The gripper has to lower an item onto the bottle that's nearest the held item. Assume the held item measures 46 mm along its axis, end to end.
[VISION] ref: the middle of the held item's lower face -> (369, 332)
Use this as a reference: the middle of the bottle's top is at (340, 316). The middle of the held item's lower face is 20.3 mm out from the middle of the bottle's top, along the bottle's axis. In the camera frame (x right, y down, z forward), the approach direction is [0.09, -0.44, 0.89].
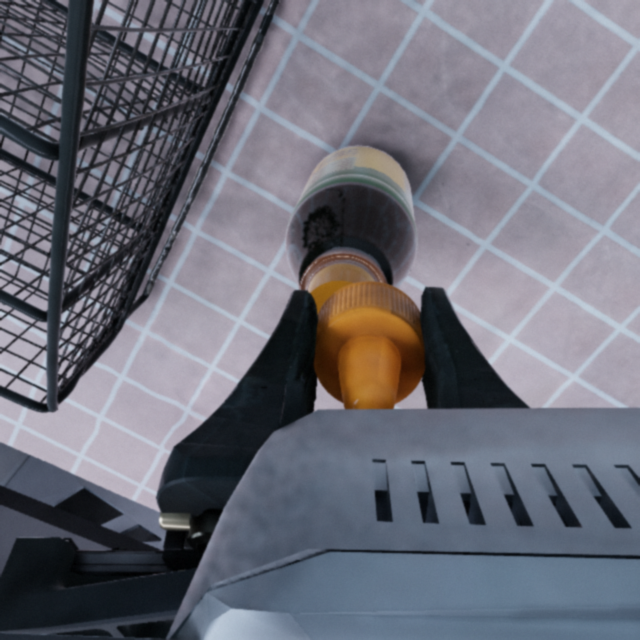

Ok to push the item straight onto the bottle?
No. Swing the item's rear end 4° away from the camera, pivoting on its leading end. Shift the item 9.3 mm left and 5.9 mm away from the camera. Then guide it straight on.
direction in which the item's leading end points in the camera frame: [0.08, -0.37, 0.92]
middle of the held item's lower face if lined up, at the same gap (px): (335, 346)
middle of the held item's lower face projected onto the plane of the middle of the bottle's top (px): (370, 303)
